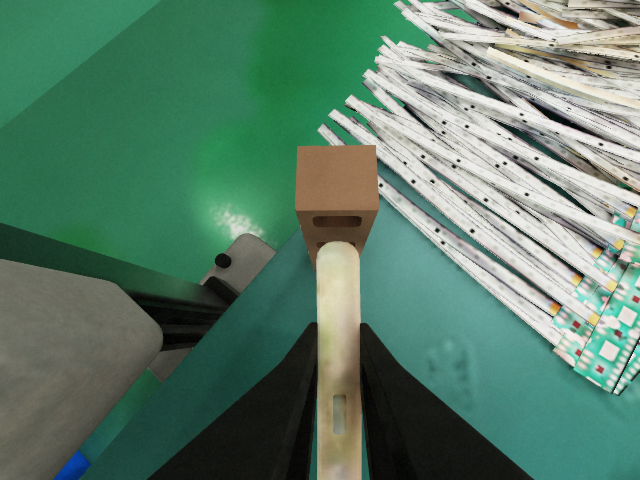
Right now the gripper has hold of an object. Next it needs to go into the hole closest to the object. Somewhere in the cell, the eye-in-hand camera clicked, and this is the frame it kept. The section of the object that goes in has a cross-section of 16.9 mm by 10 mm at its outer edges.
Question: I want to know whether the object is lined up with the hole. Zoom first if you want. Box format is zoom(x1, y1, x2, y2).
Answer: zoom(190, 170, 430, 410)
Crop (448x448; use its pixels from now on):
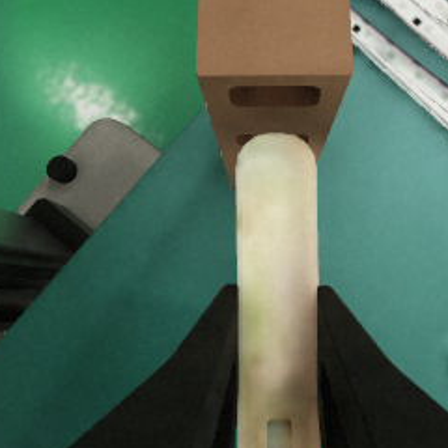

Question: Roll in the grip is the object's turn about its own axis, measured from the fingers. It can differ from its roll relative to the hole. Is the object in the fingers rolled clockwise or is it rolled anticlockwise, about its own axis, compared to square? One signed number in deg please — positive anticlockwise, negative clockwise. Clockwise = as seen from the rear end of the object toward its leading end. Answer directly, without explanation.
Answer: -2.3

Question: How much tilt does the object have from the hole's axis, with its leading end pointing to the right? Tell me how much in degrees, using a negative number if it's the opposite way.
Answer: 0.0

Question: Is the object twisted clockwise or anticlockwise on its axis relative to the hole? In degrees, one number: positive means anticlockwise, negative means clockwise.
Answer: -1.6

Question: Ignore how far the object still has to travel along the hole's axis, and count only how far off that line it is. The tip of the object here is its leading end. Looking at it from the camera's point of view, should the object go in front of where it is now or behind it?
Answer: front

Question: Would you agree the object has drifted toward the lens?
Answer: No

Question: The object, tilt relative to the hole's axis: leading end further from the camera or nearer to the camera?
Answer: nearer

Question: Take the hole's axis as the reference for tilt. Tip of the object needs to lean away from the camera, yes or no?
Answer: Yes

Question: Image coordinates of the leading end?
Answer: (275, 133)

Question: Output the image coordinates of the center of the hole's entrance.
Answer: (274, 96)

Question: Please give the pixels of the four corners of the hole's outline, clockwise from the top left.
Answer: (227, 86), (323, 85), (317, 106), (231, 106)

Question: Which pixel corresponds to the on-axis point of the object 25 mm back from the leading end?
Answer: (276, 251)

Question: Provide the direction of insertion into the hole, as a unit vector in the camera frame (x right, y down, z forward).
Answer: [0.01, -0.95, 0.30]

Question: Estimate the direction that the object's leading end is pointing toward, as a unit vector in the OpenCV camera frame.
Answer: [0.00, -1.00, 0.05]

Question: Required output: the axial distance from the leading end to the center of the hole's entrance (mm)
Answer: 6

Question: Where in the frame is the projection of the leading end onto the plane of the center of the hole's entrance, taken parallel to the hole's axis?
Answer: (275, 105)

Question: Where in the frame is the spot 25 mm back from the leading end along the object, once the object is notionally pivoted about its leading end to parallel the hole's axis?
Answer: (276, 253)
